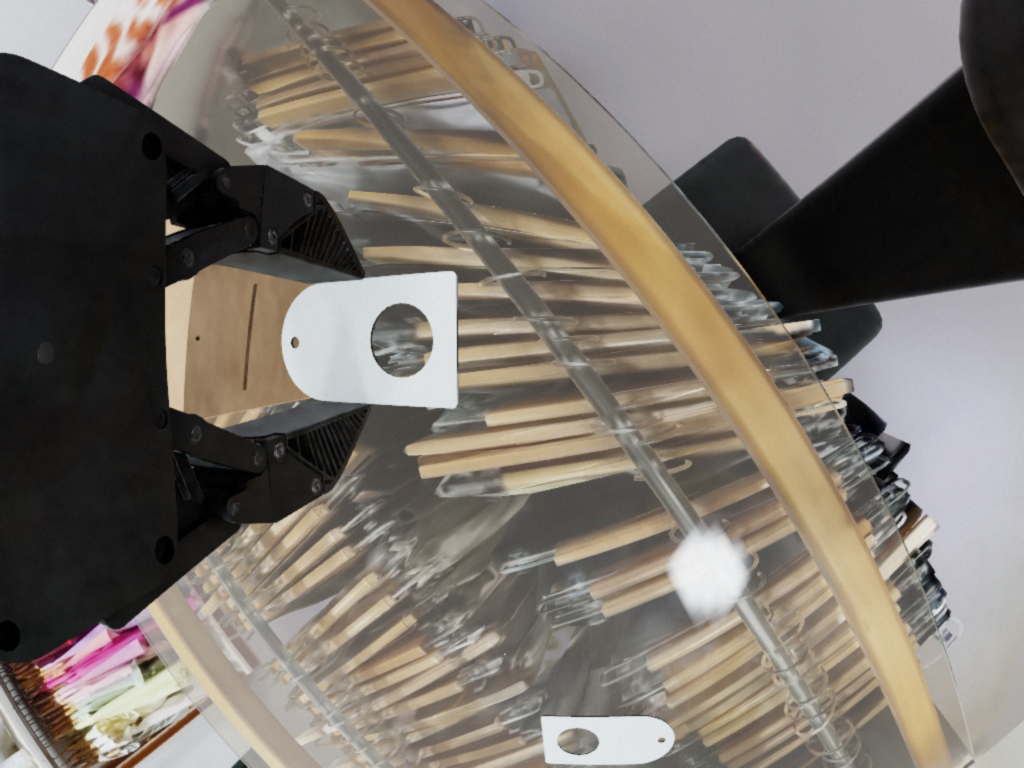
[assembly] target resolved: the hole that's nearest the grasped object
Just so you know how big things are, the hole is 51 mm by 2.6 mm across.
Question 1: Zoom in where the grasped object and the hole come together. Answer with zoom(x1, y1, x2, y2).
zoom(210, 150, 550, 490)
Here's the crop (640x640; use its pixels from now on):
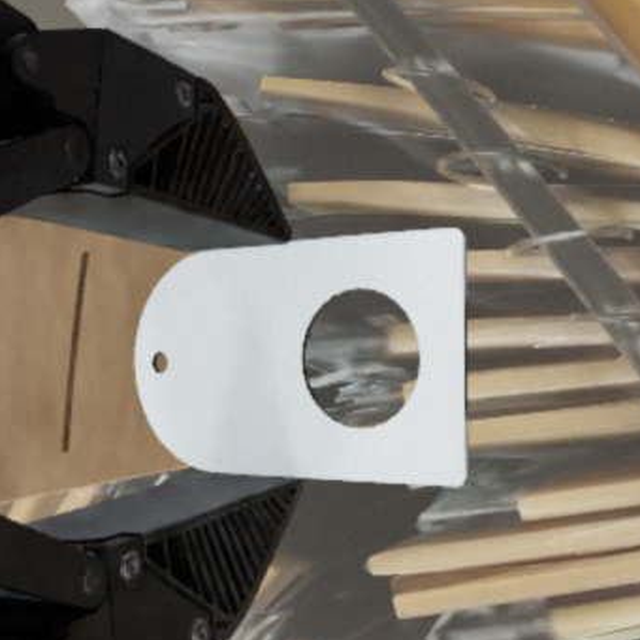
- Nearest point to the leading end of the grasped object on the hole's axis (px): (137, 364)
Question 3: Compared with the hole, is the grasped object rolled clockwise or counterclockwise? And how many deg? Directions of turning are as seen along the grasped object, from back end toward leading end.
1° counterclockwise
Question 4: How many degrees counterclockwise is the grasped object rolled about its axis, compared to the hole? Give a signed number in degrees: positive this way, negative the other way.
+1
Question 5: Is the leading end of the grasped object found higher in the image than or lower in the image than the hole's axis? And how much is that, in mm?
0 mm
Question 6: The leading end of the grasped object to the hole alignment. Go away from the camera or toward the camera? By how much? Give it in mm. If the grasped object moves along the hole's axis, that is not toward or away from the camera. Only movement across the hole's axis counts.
0 mm
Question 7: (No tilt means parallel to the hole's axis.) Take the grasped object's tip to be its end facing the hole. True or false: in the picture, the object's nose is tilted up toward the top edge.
False
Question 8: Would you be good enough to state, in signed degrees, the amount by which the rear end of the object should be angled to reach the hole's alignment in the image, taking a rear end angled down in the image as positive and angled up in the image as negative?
+8°
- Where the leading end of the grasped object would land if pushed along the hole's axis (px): (72, 351)
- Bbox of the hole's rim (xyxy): [61, 251, 89, 452]
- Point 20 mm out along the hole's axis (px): (131, 363)
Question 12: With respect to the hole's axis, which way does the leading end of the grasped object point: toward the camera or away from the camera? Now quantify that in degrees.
8° away
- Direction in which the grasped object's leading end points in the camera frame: [-0.95, -0.03, 0.32]
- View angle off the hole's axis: 48°
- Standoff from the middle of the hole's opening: 22 mm
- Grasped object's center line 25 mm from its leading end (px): (212, 361)
